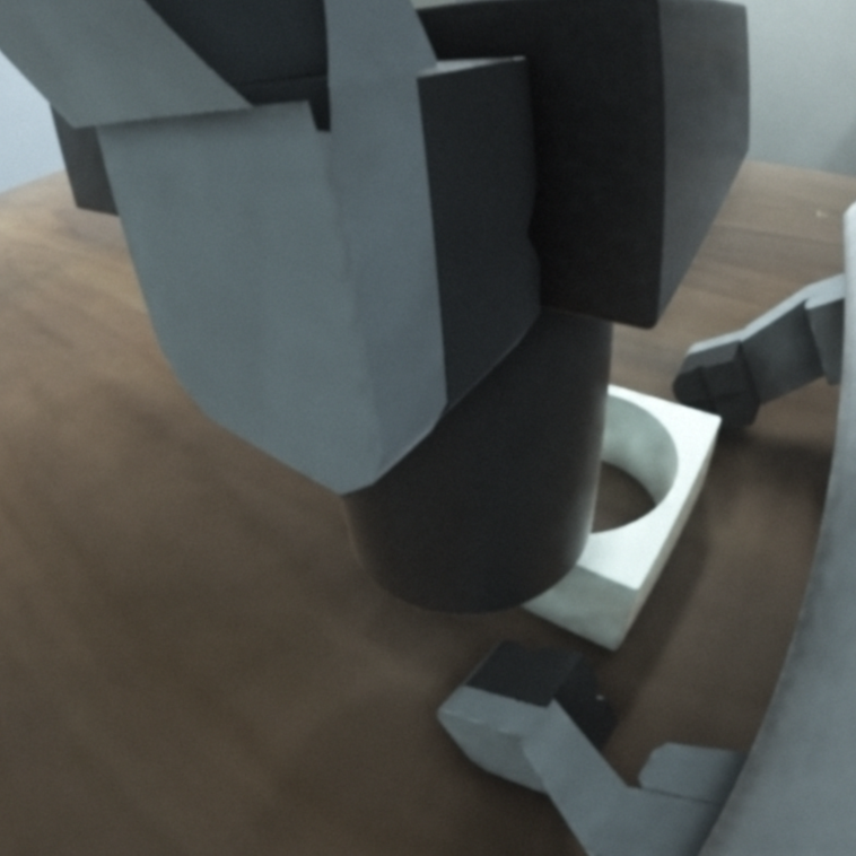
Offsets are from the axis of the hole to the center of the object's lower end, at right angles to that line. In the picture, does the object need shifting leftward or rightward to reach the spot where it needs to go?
It needs shifting rightward.

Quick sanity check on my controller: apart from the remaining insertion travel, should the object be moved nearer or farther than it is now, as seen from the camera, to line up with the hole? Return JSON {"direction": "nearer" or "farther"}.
{"direction": "farther"}

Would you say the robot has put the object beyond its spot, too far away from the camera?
No
